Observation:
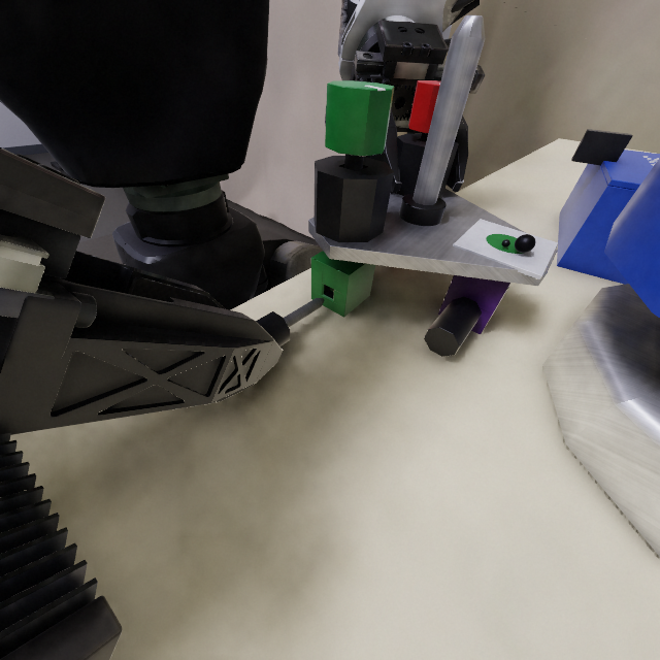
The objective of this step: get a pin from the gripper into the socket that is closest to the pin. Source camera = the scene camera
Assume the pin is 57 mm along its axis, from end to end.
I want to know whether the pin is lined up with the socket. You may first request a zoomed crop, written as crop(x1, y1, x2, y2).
crop(260, 250, 370, 360)
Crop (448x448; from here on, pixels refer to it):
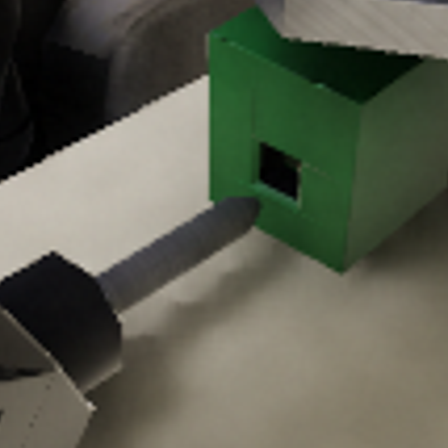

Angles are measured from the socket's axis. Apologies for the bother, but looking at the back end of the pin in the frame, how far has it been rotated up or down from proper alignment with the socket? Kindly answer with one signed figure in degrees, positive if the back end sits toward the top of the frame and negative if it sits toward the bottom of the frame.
+2.9°

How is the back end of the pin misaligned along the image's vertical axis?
Tilted up

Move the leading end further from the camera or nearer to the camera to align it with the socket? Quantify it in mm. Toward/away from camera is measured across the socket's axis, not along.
2 mm nearer

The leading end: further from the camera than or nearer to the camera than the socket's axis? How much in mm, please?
2 mm further

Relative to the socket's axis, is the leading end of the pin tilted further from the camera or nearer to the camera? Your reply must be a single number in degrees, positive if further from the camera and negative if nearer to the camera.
3.0

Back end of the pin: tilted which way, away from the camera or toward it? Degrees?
Toward the camera, 3.0°
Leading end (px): x=257, y=203
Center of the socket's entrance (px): x=277, y=173
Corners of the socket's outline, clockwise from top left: x=257, y=142, x=297, y=162, x=296, y=205, x=257, y=184
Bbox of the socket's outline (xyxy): [257, 142, 297, 205]
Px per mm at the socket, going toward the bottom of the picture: 8.3
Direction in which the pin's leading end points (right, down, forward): [0.63, -0.46, 0.62]
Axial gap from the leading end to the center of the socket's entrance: 3 mm
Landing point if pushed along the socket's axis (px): x=275, y=190
